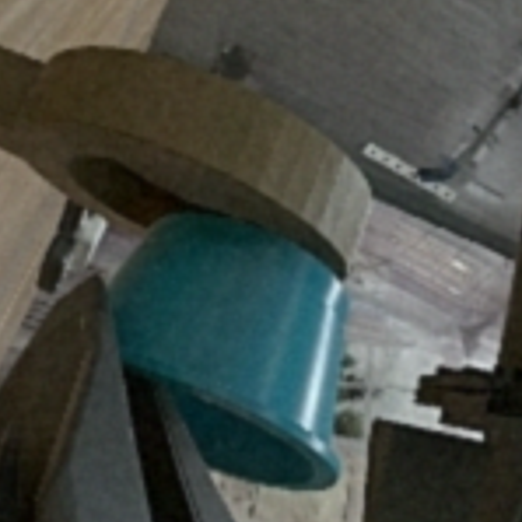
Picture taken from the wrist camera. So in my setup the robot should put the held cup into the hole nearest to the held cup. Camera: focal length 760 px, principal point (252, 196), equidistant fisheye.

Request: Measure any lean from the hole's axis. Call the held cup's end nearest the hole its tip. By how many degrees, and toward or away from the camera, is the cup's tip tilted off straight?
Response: 13.1 degrees, away from the camera.
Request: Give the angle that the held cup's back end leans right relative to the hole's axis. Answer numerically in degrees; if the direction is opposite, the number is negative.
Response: -1.4
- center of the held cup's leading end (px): (245, 277)
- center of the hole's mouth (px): (173, 214)
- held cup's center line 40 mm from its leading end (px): (185, 420)
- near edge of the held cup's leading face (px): (272, 232)
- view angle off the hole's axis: 76.1°
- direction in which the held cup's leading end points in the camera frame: [0.34, -0.79, 0.51]
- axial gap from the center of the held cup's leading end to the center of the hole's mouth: 8 mm
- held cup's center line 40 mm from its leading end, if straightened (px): (185, 424)
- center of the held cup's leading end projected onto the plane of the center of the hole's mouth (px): (257, 248)
